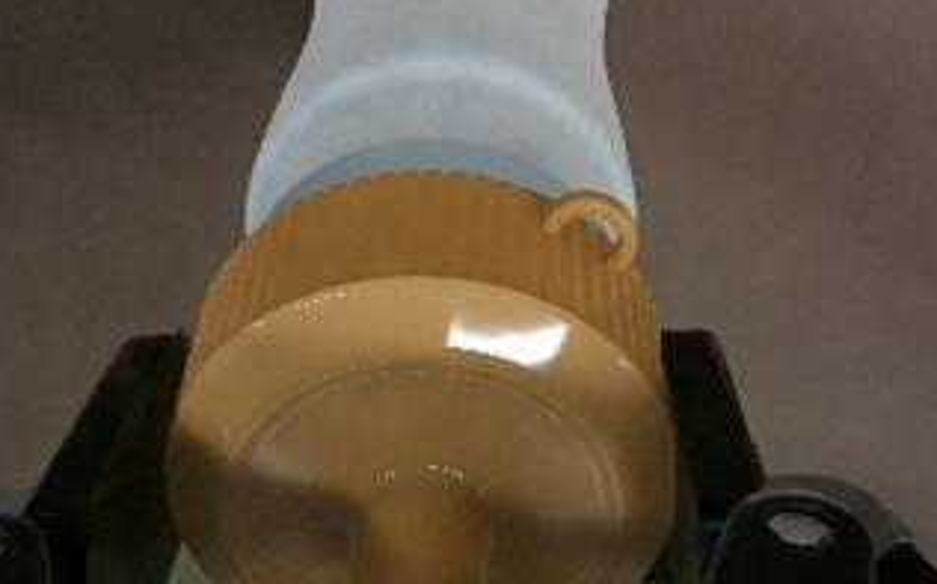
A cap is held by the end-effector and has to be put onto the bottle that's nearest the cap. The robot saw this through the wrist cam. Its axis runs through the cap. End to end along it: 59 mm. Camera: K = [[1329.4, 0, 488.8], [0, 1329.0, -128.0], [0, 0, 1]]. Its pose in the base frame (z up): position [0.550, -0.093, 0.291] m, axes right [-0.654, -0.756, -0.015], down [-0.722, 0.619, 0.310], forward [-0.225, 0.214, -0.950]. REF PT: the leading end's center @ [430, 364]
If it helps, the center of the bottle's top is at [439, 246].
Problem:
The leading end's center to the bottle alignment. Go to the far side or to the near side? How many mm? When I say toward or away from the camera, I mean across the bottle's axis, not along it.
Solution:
0.1 mm to the far side

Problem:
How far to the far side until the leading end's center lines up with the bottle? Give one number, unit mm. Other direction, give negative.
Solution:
0.1

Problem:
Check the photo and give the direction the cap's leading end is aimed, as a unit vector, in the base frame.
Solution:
[0.06, -0.03, -1.00]

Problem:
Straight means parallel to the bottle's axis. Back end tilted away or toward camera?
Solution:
away

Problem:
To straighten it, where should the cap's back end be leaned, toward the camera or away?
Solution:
It should be leaned toward the camera.

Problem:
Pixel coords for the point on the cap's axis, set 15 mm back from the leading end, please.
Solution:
[424, 468]

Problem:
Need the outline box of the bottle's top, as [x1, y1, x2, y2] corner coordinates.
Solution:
[249, 74, 630, 404]

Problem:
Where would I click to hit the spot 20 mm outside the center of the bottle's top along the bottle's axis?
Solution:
[430, 345]

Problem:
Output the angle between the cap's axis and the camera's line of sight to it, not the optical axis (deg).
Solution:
42

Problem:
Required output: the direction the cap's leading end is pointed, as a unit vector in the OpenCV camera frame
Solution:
[0.00, -0.38, 0.93]

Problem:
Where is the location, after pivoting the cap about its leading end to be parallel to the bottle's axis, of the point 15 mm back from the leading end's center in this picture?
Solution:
[422, 460]

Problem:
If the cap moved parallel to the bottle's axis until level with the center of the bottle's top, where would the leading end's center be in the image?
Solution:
[440, 246]
